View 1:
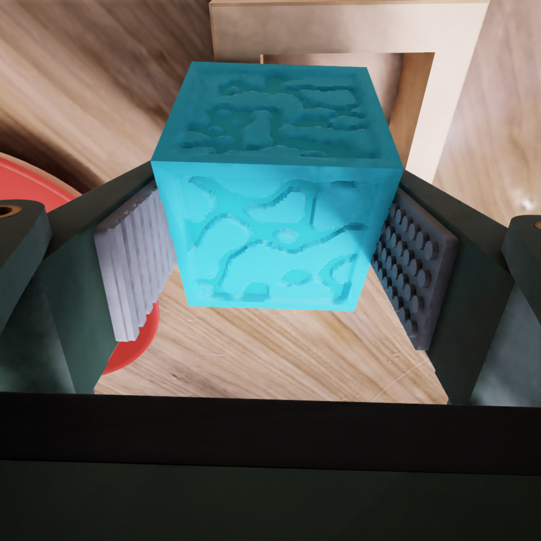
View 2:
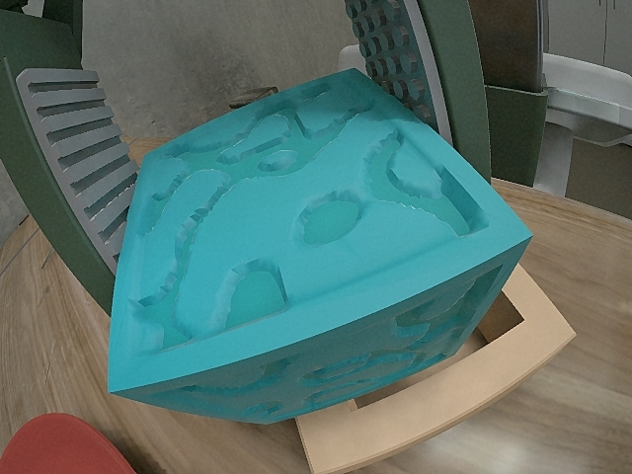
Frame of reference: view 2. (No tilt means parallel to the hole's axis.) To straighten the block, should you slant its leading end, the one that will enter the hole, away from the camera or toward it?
toward

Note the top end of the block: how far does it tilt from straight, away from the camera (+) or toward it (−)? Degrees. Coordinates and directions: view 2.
-7.5°

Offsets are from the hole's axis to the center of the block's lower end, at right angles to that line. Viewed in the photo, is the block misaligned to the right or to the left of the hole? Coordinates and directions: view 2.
Left

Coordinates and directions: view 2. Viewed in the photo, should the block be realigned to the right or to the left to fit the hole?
Right

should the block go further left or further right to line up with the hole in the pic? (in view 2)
further right

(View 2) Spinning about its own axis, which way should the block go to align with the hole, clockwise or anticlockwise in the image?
It should go anticlockwise.

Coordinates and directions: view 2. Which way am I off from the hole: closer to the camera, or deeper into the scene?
Closer to the camera.

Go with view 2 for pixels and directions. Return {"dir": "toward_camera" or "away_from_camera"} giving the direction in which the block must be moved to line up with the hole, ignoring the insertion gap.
{"dir": "away_from_camera"}
